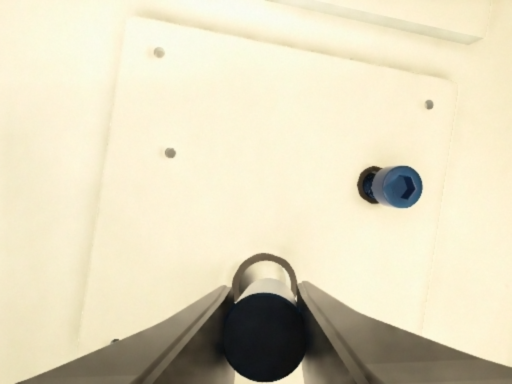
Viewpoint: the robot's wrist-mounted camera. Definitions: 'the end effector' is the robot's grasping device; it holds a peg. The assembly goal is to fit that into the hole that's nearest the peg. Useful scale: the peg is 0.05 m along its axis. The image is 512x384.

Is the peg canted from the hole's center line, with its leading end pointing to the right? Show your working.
Leading end at (268, 305)
50 mm back along its center line: (264, 337)
If it were straight, that would be at (320, 379)
The difference has a component of 54.3 px to the left
At about 5.37 px/mm, that's 54.3 / 5.37 = 10.1 mm
Its tail end leans asin(10.1 / 50) = 12° that way, so its leading end points to the right
=> yes
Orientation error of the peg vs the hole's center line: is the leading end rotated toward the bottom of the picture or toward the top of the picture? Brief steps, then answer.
Leading end at (268, 305)
50 mm back along its center line: (264, 337)
If it were straight, that would be at (320, 379)
The difference has a component of 42.6 px toward the top of the picture
At about 5.45 px/mm, that's 42.6 / 5.45 = 7.8 mm
Its tail end leans asin(7.8 / 50) = 9° that way, so its leading end points toward the bottom of the picture
=> down
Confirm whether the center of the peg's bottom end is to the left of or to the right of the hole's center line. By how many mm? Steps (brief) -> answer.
Leading end at (268, 305), hole at (265, 287)
Gap along the axis ≈ 14.6 mm
Pushed straight in, it lands at (259, 293)
Its miss has a component of 5.7 px to the left
Scale that way ≈ 3.08 px/mm
Offset = 5.7 / 3.08 = 1.9 mm
=> 1.9 mm left
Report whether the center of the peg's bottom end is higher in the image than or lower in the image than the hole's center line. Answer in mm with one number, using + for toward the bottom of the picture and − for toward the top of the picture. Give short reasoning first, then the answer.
Leading end at (268, 305), hole at (265, 287)
Gap along the axis ≈ 14.6 mm
Pushed straight in, it lands at (259, 293)
Its miss has a component of 5.9 px toward the bottom of the picture
Scale that way ≈ 3.11 px/mm
Offset = 5.9 / 3.11 = 1.9 mm
=> 1.9
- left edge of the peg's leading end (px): (240, 306)
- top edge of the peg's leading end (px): (268, 277)
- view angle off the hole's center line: 17°
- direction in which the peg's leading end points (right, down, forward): [0.04, 0.13, 0.99]
